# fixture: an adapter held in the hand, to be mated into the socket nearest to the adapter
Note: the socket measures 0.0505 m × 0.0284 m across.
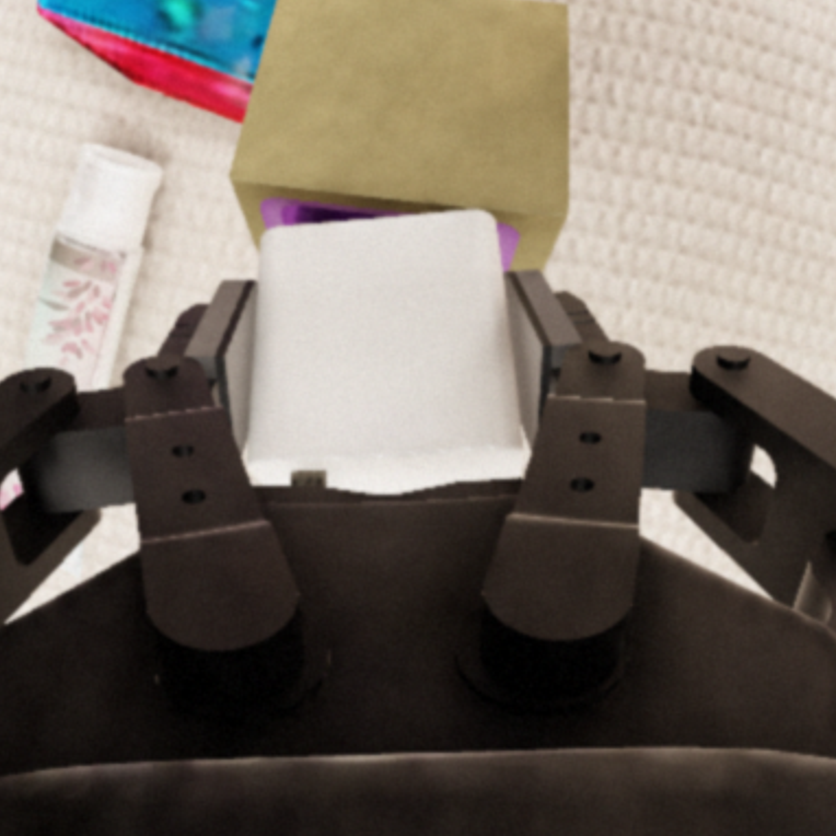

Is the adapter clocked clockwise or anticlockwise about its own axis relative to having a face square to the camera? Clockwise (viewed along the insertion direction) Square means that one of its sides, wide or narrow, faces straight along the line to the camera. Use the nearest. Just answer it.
Anticlockwise

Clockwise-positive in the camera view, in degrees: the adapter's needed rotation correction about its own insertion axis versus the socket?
6°

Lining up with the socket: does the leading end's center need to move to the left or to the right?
Right

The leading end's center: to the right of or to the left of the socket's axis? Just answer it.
Left

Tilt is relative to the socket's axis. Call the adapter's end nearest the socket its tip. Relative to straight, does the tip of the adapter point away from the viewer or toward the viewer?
away

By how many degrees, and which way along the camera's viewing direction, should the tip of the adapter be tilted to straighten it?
9° toward the camera

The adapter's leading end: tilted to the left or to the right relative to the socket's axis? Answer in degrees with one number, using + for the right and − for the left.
-9

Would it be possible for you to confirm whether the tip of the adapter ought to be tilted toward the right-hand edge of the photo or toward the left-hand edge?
It ought to be tilted toward the right-hand edge.

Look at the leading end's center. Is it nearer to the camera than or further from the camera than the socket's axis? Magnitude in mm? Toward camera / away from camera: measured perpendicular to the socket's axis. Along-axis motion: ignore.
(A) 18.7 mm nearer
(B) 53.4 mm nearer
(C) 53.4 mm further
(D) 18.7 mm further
A

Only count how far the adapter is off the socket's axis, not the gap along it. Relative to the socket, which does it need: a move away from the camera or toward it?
away

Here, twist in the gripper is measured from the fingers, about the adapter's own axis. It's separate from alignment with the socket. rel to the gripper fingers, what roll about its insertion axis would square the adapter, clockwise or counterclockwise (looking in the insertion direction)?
clockwise

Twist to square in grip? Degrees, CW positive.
+6°

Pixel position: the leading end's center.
[381, 251]

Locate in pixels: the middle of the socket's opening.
[388, 242]

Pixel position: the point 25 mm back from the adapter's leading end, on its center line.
[384, 358]

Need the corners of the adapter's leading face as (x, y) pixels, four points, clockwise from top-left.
[255, 226], [495, 205], [494, 271], [282, 288]

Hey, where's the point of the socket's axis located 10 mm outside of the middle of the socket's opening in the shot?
[382, 280]

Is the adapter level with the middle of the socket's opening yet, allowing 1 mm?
No

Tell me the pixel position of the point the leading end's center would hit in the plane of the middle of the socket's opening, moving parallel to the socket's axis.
[387, 206]

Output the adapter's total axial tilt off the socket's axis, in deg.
13
